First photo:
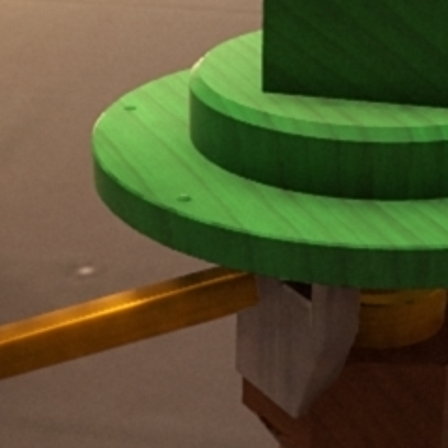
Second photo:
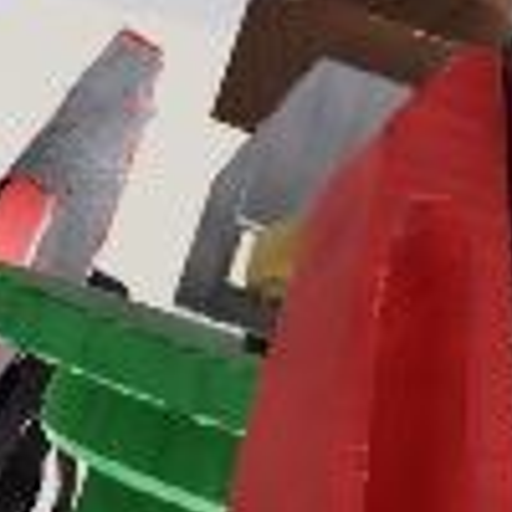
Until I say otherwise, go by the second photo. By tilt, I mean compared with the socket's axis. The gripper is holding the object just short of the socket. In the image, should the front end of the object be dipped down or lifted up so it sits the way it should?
up
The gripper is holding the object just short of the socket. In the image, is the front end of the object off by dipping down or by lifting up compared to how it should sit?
down
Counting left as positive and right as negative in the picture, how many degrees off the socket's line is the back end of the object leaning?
-18°
